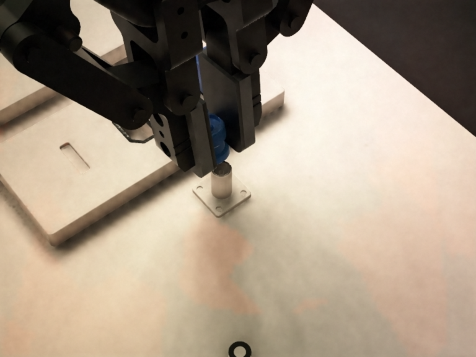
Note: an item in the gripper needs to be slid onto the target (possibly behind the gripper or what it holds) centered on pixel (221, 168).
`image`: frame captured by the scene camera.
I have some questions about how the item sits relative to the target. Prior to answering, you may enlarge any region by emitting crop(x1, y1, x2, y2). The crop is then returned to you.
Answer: crop(160, 90, 260, 190)
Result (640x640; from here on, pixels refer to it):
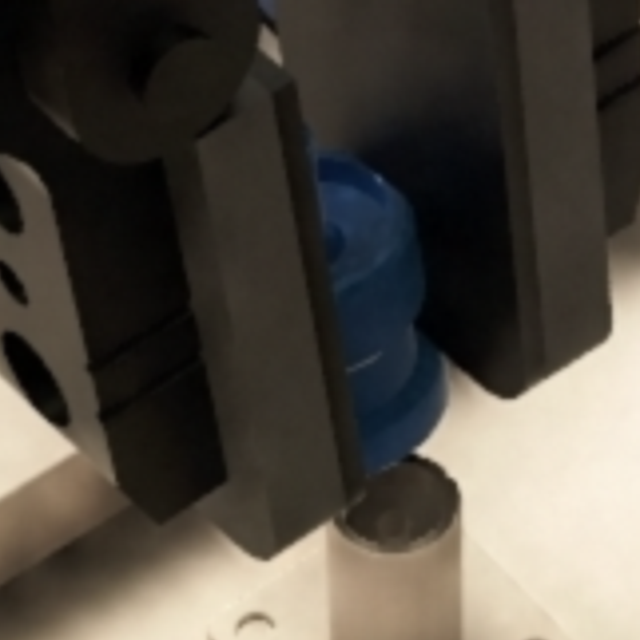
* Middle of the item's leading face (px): (333, 407)
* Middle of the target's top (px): (393, 502)
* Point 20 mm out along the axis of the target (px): (389, 296)
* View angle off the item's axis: 45°
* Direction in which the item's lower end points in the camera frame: [0.12, 0.68, 0.73]
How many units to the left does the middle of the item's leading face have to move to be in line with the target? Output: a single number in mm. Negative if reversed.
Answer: -3.4
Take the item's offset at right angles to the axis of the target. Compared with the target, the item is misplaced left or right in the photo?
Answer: Left
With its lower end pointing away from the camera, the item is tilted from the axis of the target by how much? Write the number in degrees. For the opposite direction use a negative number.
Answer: -8
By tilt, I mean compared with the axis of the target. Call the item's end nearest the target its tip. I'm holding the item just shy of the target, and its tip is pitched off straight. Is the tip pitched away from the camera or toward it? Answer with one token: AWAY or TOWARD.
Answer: TOWARD
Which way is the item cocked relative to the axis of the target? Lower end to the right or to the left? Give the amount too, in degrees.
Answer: Right, 7°
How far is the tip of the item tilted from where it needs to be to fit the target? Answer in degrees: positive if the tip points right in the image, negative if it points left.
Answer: +7°
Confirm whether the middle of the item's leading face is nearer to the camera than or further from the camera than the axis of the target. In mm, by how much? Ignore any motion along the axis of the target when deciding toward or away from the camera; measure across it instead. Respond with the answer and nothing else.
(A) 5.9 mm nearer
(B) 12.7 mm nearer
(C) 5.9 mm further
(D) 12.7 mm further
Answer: C
